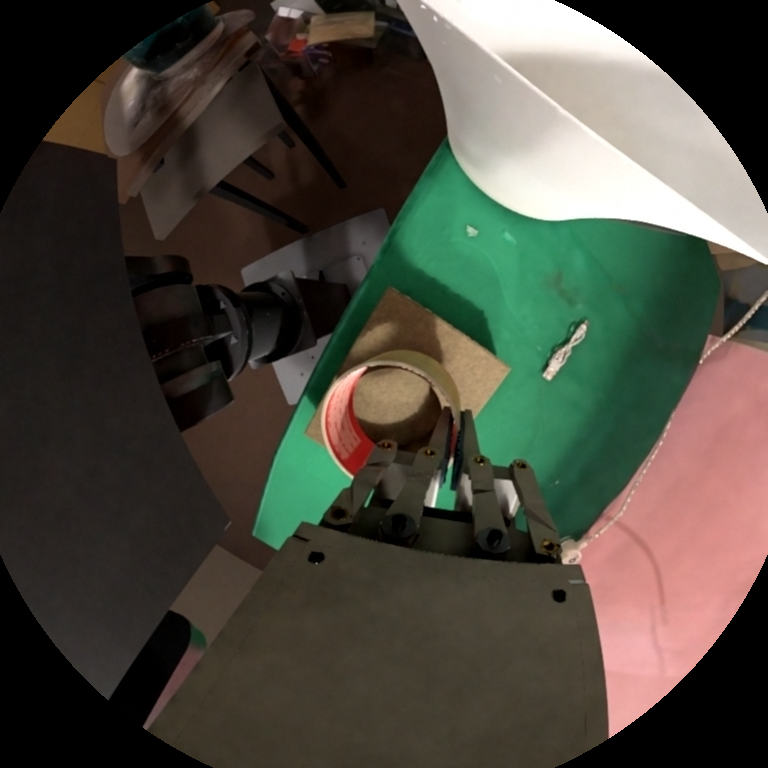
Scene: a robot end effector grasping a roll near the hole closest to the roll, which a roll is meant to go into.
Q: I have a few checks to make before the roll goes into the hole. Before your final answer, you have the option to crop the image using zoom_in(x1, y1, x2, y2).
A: zoom_in(320, 290, 550, 520)
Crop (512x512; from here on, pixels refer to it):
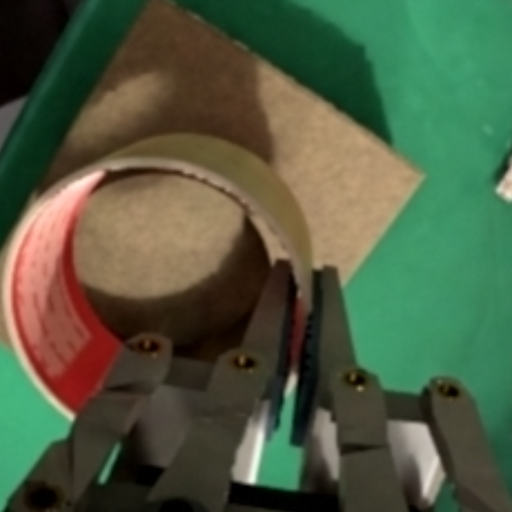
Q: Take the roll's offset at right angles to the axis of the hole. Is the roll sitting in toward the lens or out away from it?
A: in
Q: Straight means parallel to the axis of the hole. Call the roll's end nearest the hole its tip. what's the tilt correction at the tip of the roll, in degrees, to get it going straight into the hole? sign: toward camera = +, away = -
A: +3°
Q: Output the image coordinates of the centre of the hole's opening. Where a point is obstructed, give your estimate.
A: [159, 285]
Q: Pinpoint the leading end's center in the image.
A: [185, 260]
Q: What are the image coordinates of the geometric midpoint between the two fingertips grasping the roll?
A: [301, 299]
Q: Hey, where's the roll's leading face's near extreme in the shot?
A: [209, 136]
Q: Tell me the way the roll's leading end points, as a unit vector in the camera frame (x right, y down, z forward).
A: [0.25, -0.22, 0.94]
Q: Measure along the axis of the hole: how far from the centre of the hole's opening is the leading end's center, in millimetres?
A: 24.3 mm
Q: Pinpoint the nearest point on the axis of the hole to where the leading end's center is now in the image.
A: [152, 314]
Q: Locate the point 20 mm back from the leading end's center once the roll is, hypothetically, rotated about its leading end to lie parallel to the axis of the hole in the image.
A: [182, 285]
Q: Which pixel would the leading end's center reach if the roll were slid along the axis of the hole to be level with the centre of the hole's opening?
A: [189, 234]
